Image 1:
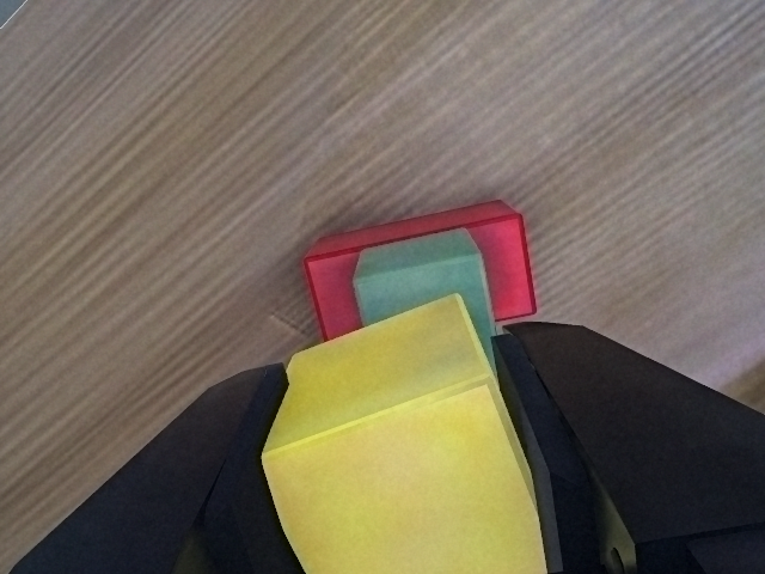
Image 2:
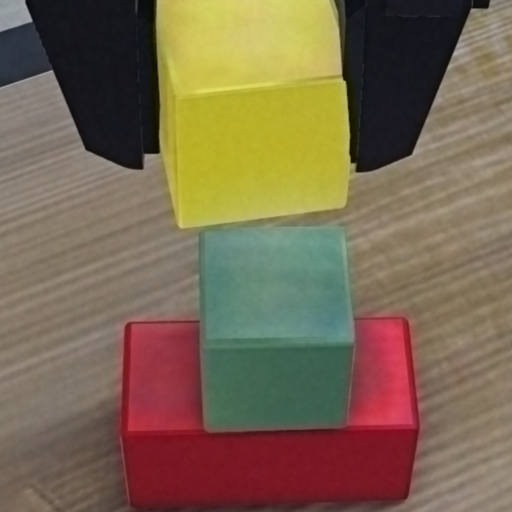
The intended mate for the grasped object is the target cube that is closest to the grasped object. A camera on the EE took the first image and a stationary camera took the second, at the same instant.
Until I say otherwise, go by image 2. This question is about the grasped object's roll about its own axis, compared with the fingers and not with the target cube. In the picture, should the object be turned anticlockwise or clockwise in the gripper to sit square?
clockwise

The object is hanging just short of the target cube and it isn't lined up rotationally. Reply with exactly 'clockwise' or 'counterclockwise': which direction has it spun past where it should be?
counterclockwise

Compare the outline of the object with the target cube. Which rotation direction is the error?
Counterclockwise

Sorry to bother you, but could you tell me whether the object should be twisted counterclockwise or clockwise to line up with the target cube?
Clockwise

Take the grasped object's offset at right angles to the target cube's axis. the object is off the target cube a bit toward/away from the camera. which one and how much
away, 0.9 mm

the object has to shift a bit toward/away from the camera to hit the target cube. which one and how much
toward, 0.9 mm

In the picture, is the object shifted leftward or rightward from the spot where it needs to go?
It's shifted leftward.
